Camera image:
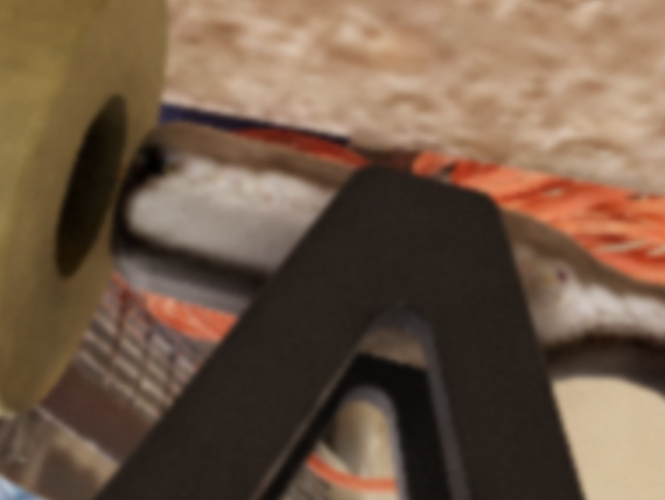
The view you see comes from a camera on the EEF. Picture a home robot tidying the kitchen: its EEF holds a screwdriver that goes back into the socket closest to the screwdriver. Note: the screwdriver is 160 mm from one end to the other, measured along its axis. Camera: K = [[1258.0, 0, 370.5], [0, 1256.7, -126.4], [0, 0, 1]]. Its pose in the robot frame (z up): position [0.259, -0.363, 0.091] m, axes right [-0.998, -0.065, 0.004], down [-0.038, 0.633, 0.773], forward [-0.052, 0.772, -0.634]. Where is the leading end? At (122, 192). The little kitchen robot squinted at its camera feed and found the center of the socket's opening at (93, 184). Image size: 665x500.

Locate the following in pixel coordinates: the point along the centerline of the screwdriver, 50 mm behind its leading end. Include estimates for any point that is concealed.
(587, 315)
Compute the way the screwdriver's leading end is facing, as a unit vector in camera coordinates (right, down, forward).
[-0.97, -0.23, 0.08]
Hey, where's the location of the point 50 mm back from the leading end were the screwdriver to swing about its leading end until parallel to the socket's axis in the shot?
(589, 315)
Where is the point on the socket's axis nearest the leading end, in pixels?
(119, 191)
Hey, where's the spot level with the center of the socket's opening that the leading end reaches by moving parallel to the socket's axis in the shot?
(97, 186)
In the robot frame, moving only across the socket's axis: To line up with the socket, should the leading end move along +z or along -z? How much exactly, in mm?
+z, 0.5 mm
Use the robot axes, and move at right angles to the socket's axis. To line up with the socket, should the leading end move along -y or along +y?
-y
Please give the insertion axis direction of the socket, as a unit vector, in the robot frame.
[0.97, 0.00, -0.24]
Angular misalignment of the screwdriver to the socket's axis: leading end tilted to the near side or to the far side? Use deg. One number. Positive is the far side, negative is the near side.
-1.5
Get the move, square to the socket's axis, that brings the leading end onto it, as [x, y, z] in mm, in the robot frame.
[0.1, -1.5, 0.5]
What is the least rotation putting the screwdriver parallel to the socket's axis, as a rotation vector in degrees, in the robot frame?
[0, 1, 1]
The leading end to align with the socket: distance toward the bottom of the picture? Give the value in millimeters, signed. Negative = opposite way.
-0.1
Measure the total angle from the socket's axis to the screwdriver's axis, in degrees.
1.5 degrees
